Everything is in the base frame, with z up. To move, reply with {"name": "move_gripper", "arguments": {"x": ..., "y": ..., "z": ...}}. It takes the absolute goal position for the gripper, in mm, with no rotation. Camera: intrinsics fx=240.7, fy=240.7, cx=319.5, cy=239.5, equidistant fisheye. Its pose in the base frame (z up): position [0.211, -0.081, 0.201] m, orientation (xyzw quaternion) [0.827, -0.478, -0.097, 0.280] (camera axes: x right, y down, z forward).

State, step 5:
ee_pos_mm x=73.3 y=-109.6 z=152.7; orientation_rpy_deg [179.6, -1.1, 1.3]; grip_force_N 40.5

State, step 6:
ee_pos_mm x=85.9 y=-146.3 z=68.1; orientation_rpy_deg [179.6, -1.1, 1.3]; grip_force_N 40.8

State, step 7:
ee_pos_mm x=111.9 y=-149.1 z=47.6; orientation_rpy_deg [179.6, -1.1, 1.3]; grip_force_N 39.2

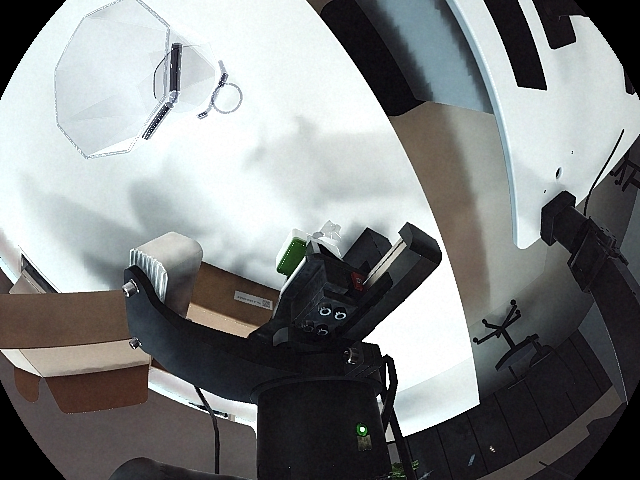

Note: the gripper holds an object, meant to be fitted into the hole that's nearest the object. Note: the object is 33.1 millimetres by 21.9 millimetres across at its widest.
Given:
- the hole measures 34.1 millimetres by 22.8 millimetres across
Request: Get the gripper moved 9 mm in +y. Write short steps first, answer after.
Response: Now at x=111.9 y=-149.1 z=47.6
Move by x=0.0 y=9.0 z=0.0
x: 111.9 + 0.0 = 111.9
y: -149.1 + 9.0 = -140.1
z: 47.6 + 0.0 = 47.6
Answer: {"name": "move_gripper", "arguments": {"x": 111.9, "y": -140.1, "z": 47.6}}
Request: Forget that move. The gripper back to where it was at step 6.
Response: {"name": "move_gripper", "arguments": {"x": 85.9, "y": -146.3, "z": 68.1}}
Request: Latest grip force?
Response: 39.2 N
